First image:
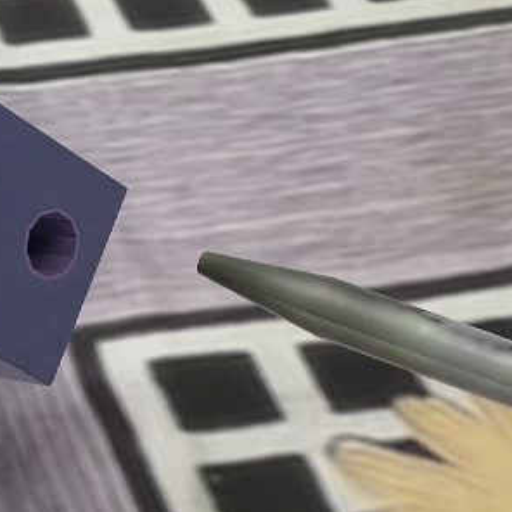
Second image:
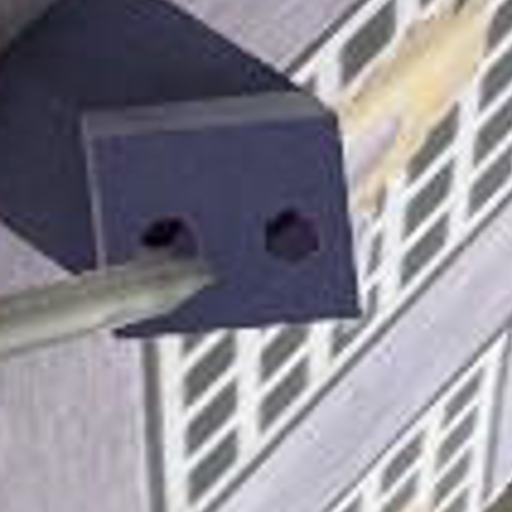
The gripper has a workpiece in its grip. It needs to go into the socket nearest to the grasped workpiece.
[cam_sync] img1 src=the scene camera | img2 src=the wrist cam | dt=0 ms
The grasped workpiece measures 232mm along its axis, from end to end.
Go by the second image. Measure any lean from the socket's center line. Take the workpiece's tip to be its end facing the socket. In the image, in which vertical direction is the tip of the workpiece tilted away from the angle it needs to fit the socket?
Down

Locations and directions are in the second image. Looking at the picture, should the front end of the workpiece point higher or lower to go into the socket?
higher

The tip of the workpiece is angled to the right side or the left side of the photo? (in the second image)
It is angled to the right side.

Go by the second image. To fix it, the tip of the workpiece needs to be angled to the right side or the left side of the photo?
It needs to be angled to the left side.

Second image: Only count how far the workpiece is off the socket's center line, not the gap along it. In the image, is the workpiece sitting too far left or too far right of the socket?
Right

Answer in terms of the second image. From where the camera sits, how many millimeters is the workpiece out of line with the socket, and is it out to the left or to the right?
2 mm, to the right

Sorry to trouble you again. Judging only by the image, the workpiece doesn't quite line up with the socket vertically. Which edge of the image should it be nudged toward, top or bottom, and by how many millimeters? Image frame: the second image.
Bottom, 1 mm

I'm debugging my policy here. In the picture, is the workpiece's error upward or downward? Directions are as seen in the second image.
Upward

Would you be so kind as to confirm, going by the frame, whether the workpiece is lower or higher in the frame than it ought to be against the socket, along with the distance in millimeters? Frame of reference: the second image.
Higher, 1 mm
